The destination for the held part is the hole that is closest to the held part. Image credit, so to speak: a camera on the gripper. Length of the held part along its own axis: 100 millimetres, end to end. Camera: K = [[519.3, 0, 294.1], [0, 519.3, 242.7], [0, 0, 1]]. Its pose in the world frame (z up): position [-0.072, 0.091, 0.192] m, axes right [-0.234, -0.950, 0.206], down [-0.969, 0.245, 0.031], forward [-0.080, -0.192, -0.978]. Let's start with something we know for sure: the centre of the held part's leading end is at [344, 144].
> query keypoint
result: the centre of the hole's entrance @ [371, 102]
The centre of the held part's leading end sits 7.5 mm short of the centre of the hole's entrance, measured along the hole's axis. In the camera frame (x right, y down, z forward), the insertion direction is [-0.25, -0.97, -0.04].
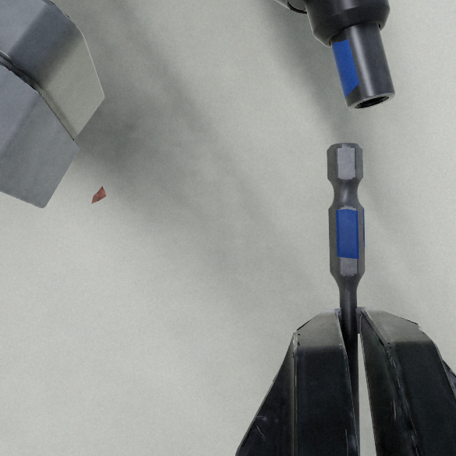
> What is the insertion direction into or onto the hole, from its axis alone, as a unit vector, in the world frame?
[1.00, 0.01, -0.04]
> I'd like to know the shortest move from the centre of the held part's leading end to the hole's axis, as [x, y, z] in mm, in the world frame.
[-0.1, -9.2, -3.6]
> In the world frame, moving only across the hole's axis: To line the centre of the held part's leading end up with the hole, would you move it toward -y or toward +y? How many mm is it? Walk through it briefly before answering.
Move to the right ≈ 7.3 mm, along [0.03, -0.93, 0.36]
Move further from the camera ≈ 6.7 mm, along [-0.04, -0.36, -0.93]
y: 7.3 × -0.93 + 6.7 × -0.36 = -9.2 mm
Answer: -y, 9.2 mm
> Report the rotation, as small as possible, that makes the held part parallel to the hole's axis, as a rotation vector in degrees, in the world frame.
[0, 5, 12]
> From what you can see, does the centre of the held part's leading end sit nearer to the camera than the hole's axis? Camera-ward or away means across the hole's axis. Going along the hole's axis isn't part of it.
Yes
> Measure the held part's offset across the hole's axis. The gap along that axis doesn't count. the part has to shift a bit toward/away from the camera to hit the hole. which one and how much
away, 6.7 mm
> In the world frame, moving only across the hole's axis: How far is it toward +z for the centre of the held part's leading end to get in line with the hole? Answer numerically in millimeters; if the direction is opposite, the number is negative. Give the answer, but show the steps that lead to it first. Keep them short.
Move to the right ≈ 7.3 mm, along [0.03, -0.93, 0.36]
Move further from the camera ≈ 6.7 mm, along [-0.04, -0.36, -0.93]
z: 7.3 × 0.36 + 6.7 × -0.93 = -3.6 mm
Answer: -3.6
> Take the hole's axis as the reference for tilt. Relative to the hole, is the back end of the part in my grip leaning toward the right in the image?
No
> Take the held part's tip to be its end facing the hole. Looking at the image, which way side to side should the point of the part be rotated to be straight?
Left
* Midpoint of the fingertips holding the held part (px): [347, 317]
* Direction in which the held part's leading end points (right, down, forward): [-0.03, -1.00, -0.08]
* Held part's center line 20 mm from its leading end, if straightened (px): [369, 241]
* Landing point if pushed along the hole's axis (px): [335, 107]
